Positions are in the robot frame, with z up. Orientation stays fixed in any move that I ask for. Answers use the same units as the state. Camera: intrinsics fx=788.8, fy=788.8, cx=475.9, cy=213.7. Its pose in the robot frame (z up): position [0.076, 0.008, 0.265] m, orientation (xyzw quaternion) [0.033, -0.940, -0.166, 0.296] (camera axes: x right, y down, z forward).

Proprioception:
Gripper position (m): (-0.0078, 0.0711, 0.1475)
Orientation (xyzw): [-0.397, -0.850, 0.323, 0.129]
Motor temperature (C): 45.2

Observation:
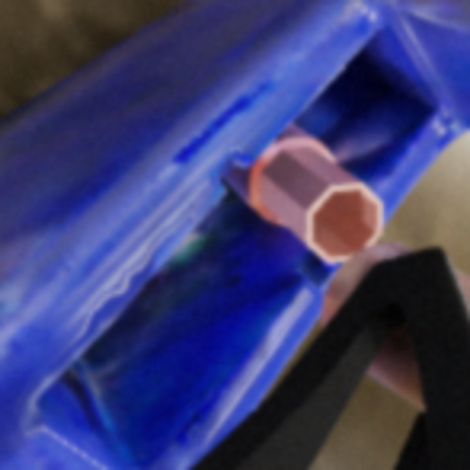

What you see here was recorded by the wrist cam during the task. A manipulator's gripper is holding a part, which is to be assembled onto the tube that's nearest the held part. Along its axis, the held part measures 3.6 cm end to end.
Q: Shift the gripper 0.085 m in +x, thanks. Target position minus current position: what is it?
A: (0.0850, 0.0000, 0.0000)

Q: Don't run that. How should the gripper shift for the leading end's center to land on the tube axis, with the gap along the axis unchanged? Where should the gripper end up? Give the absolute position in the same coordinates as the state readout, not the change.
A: (-0.0124, 0.0634, 0.1475)
